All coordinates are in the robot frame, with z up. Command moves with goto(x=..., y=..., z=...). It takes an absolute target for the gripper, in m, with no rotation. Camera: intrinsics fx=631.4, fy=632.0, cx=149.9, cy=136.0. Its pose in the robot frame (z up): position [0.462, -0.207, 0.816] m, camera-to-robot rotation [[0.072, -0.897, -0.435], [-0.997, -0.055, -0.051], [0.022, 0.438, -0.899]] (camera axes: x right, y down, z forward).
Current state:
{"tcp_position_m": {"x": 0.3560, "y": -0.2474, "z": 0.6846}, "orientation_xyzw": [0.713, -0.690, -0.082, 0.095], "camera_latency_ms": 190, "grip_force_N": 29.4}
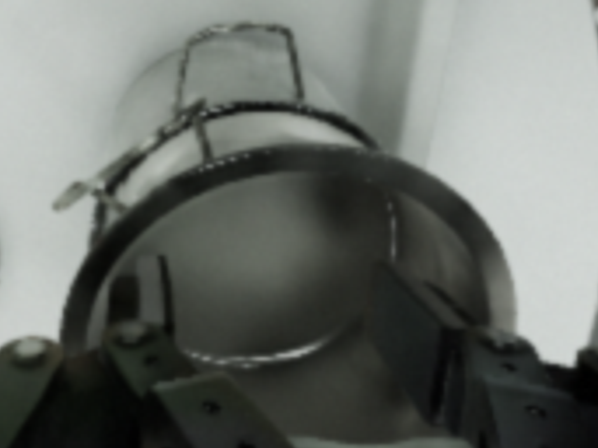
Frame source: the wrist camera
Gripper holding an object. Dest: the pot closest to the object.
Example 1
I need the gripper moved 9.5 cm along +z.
goto(x=0.3560, y=-0.2474, z=0.7796)
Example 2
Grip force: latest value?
29.4 N
